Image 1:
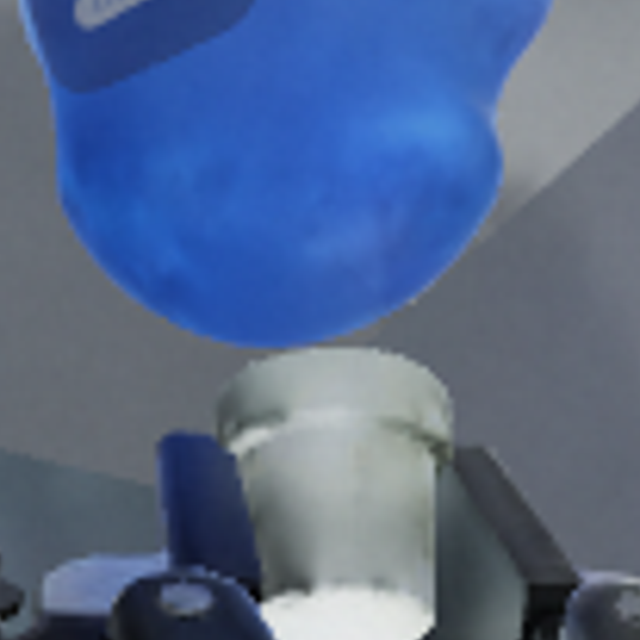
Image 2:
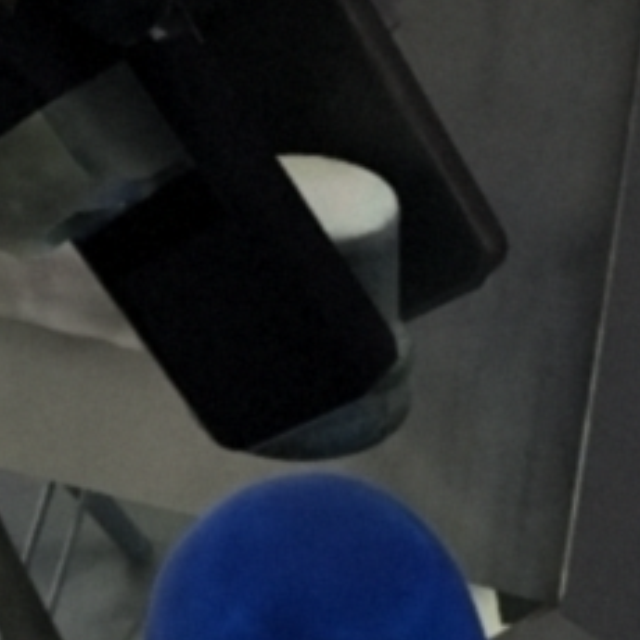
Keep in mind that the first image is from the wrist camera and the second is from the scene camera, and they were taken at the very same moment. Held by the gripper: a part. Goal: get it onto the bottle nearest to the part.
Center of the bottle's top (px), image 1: [307, 311]
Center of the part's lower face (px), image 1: [329, 408]
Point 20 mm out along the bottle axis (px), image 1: [317, 469]
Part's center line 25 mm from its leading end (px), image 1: [338, 629]
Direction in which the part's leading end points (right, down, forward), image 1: [0.07, -0.89, 0.45]
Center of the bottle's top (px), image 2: [323, 516]
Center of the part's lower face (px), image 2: [297, 396]
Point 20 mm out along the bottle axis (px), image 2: [328, 370]
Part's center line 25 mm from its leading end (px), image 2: [304, 193]
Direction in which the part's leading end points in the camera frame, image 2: [-0.09, 0.79, 0.60]
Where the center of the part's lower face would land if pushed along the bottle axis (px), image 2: [295, 502]
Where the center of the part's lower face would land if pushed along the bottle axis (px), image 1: [320, 291]
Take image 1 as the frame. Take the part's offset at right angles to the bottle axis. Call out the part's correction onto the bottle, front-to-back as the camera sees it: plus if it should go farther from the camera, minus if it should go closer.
+3.8 mm
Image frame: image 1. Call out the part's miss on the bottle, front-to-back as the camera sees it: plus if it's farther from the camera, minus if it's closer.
-3.8 mm
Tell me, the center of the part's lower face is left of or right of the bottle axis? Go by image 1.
Right
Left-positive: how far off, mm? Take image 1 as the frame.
-1.7 mm
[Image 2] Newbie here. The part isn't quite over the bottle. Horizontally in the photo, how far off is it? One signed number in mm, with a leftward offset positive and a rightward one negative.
+3.3 mm
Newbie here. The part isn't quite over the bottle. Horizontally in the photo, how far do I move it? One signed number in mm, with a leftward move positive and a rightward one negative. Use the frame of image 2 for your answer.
-3.3 mm
